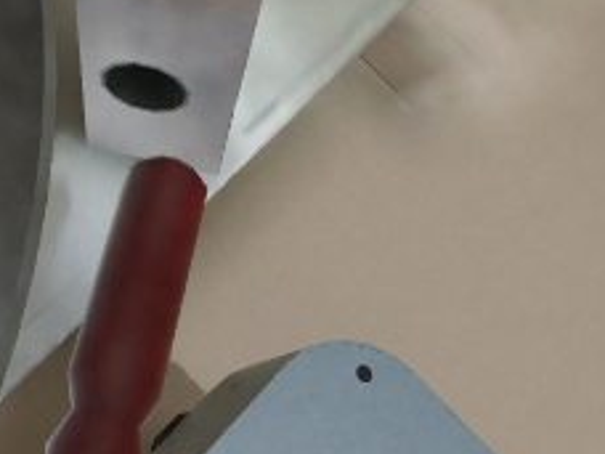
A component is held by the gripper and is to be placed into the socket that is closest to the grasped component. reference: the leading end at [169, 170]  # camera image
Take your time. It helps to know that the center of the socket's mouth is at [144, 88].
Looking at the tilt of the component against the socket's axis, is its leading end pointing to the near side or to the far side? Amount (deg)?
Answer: Far side, 5°
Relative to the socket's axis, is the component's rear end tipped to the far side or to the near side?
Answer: Near side
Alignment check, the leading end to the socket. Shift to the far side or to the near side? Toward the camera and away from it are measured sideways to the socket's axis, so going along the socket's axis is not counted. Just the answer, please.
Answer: Near side
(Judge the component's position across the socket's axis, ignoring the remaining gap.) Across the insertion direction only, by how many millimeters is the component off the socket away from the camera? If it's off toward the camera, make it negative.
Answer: +2.5 mm
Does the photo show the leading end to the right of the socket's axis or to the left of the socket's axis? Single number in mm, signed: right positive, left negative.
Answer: 11.7
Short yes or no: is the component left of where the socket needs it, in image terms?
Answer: No
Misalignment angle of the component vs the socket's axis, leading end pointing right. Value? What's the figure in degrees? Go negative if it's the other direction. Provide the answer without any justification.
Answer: 0
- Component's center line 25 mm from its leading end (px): [146, 261]
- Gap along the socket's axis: 19.1 mm
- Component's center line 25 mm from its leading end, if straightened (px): [144, 264]
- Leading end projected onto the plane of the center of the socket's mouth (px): [187, 105]
